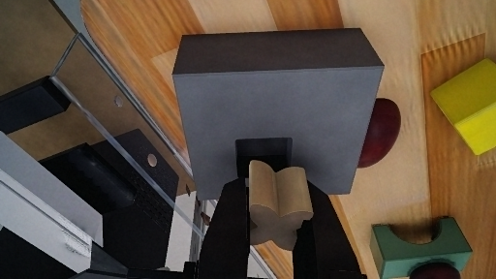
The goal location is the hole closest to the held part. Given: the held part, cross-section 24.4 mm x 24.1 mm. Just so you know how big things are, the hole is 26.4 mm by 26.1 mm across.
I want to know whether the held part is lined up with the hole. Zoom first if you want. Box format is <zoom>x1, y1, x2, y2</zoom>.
<zoom>190, 90, 340, 240</zoom>
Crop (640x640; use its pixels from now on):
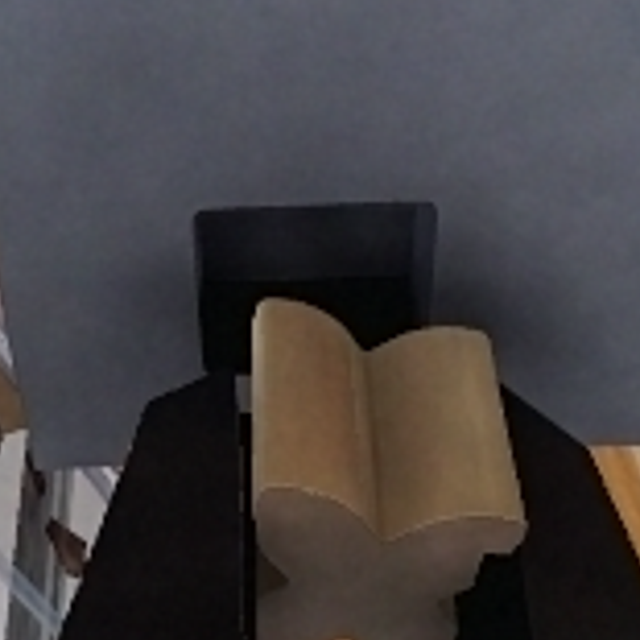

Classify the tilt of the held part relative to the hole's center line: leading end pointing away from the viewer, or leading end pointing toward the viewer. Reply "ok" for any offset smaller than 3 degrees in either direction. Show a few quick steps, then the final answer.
If it were straight, the held part would be seen about 50° from end-on
It's seen about 44° from end-on
Its rear end leans 50 - 44 = 6° toward the viewer, so its leading end points away from the viewer
=> away

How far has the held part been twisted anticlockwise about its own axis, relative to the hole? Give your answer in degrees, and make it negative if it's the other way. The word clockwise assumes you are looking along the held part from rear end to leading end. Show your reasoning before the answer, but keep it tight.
Across its leading end, its midline runs from (235, 382) to (458, 415)
Matched to the hole, that would run from (233, 401) to (463, 396)
So it's rolled about 13° clockwise
=> -13

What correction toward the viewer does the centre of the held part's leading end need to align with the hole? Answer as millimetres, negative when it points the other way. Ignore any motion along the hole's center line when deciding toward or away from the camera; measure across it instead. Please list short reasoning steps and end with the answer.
Leading end at (348, 399), hole at (314, 292)
Gap along the axis ≈ 13.6 mm
Pushed straight in, it lands at (338, 305)
Its miss has a component of 15.0 px away from the viewer
Scale that way ≈ 6.25 px/mm
Offset = 15.0 / 6.25 = 2.4 mm
=> 2.4

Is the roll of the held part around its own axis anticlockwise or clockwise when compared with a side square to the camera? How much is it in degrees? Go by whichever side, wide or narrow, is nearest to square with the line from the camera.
17 degrees clockwise
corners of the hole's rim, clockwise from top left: (190, 209), (439, 199), (426, 367), (203, 376)
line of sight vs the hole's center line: 46 degrees
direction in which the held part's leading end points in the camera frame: [0.00, -0.59, 0.81]
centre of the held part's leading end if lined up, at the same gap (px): (323, 386)
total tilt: 6 degrees
